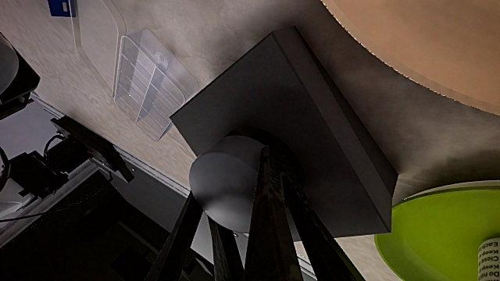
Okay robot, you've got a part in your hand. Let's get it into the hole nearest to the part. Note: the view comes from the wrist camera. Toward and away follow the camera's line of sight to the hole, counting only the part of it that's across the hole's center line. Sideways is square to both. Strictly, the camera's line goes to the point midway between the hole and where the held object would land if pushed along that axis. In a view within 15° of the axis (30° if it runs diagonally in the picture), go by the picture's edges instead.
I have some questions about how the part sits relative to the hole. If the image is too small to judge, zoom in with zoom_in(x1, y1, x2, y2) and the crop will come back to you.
zoom_in(160, 60, 350, 250)
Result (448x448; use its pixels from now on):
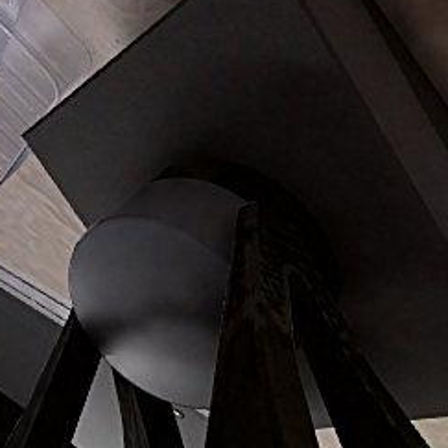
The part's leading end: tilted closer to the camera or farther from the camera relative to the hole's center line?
Farther
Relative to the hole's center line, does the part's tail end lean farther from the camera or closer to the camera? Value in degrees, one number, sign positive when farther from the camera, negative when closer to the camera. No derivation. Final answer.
-4
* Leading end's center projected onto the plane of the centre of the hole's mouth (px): (216, 255)
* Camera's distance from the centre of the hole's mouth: 13.9 cm
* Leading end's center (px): (199, 273)
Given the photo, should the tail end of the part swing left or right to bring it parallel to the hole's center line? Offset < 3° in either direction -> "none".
none
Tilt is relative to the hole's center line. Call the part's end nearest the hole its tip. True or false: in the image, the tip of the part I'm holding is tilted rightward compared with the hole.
False
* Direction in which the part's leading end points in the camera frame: [0.42, -0.42, 0.81]
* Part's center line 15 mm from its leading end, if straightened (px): (165, 312)
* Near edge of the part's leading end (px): (255, 207)
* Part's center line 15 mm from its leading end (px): (168, 311)
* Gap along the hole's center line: 8 mm
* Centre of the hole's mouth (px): (228, 262)
